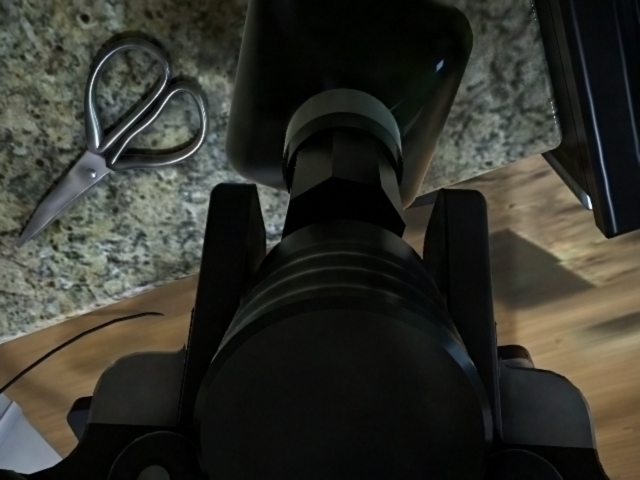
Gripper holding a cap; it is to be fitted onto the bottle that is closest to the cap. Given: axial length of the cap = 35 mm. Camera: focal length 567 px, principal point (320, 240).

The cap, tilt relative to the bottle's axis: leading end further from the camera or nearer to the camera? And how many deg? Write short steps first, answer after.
If it were straight, the cap would be seen about 37° from end-on
It's seen about 21° from end-on
Its tail end leans 37 - 21 = 16° nearer to the camera, so its leading end points further from the camera
Answer: 16 degrees further
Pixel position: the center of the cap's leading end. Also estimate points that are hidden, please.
(342, 312)
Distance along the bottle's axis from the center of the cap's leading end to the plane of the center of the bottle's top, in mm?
26.1 mm
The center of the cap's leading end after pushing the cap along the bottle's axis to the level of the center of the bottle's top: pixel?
(342, 233)
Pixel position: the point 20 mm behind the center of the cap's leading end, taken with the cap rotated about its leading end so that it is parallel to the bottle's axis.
(343, 405)
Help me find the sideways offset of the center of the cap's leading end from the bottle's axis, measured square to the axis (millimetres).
0.2
